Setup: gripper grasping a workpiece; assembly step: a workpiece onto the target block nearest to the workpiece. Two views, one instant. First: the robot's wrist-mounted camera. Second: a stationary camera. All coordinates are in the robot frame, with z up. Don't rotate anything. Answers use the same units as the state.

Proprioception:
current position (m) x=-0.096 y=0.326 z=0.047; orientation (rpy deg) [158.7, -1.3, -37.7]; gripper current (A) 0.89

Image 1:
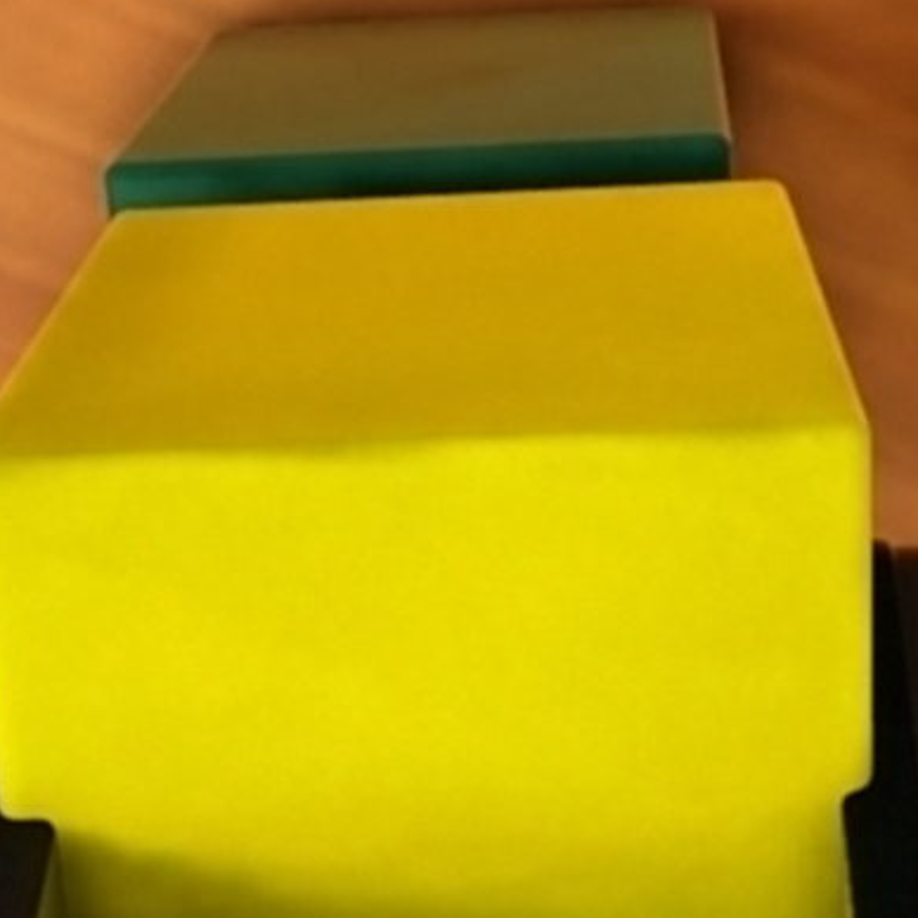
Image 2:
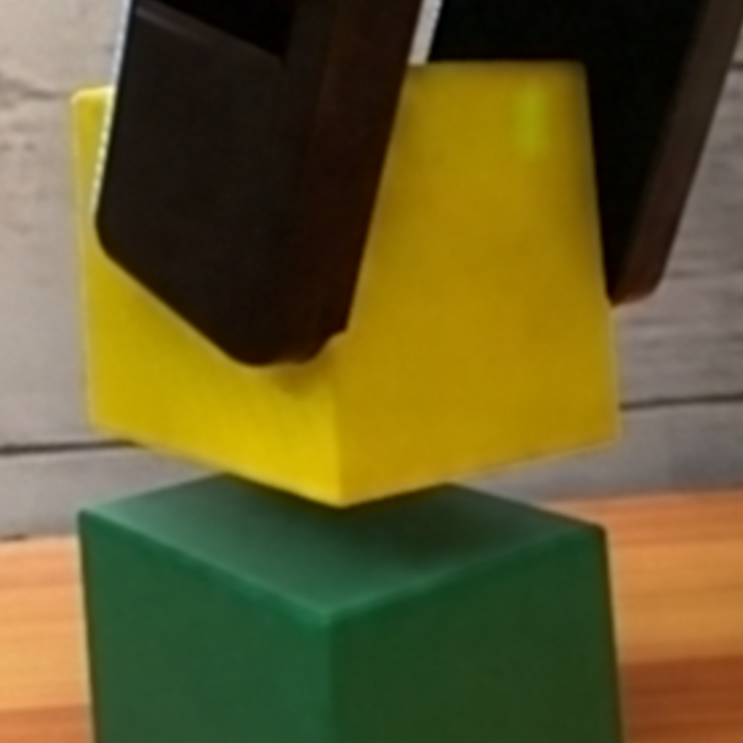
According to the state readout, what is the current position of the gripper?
x=-0.096 y=0.326 z=0.047

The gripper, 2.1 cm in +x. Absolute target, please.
x=-0.075 y=0.326 z=0.047

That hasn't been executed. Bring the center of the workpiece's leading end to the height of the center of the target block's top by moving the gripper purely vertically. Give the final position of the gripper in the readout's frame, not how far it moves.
x=-0.096 y=0.326 z=0.041
